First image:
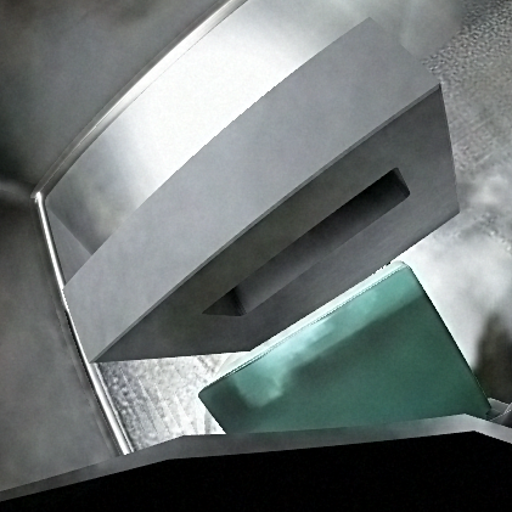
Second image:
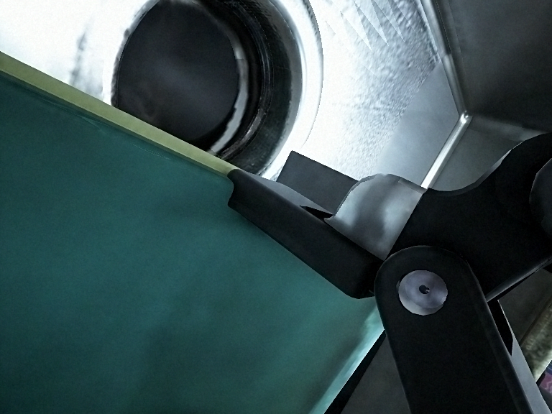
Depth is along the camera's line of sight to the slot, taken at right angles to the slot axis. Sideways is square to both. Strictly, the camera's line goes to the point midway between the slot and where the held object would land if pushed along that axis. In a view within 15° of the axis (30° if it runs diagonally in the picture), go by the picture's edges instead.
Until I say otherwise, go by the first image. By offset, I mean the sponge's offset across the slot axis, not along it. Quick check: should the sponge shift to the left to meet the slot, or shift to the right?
It should shift to the right.

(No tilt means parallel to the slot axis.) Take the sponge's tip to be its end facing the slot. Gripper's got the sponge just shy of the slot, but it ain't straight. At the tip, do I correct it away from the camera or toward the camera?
Away

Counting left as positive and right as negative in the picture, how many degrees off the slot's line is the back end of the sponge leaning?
-3°
